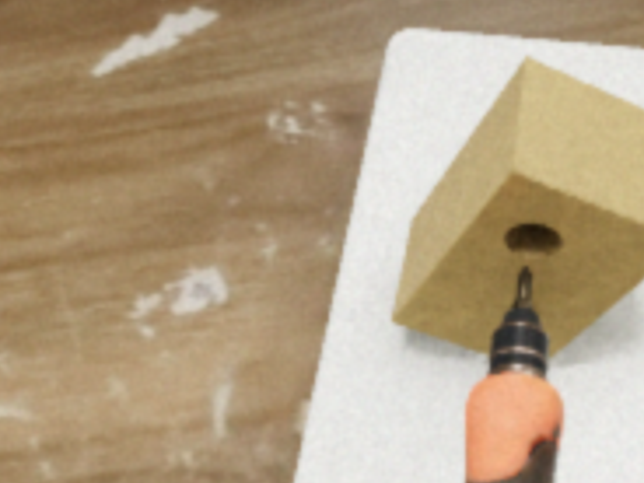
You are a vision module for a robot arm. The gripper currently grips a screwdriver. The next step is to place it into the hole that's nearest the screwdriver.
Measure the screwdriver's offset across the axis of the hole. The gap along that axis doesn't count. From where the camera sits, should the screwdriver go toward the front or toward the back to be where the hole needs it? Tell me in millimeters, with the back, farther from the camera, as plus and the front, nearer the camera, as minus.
-4.3 mm
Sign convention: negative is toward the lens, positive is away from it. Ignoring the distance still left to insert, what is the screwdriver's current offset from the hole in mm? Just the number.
4.3
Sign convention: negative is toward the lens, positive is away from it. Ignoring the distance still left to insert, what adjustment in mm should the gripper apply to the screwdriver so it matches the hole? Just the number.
-4.3
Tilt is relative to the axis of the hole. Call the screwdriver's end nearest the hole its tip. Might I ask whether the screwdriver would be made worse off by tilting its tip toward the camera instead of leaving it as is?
No
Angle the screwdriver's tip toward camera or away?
toward
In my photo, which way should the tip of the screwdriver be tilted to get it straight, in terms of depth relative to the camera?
Toward the camera
